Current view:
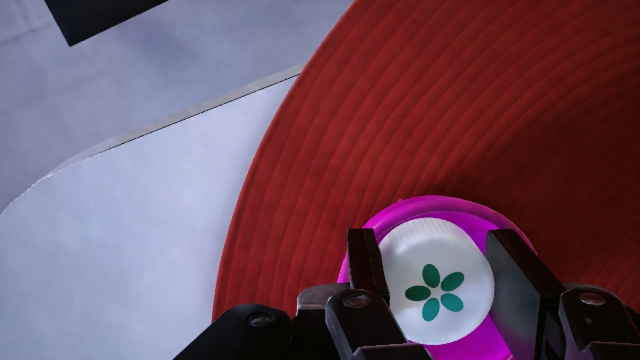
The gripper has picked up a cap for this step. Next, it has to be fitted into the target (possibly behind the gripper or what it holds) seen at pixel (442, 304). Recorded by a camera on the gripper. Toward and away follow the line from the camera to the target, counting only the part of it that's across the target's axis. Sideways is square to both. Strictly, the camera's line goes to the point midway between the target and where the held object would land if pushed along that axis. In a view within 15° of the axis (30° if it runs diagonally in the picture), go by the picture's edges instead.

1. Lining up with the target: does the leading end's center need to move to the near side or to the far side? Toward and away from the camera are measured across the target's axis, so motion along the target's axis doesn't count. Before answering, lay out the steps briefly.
Leading end at (425,268), target at (442,304)
Gap along the axis ≈ 1.8 mm
Pushed straight in, it lands at (423,266)
Its miss has a component of 42.1 px to the near side
Scale that way ≈ 3.38 px/mm
Offset = 42.1 / 3.38 = 12.5 mm
Final answer: far side
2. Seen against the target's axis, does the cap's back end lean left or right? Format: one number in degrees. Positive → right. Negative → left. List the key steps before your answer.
Leading end at (425,268)
10 mm back along its center line: (432,283)
If it were straight, that would be at (432,282)
The difference has a component of 0.9 px left
At about 3.91 px/mm, that's 0.9 / 3.91 = 0.2 mm
Its back end leans asin(0.2 / 10) = 1° that way, so its leading end points right
Final answer: -1
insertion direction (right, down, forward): [-0.04, -0.21, 0.98]
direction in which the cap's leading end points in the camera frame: [-0.02, -0.23, 0.97]
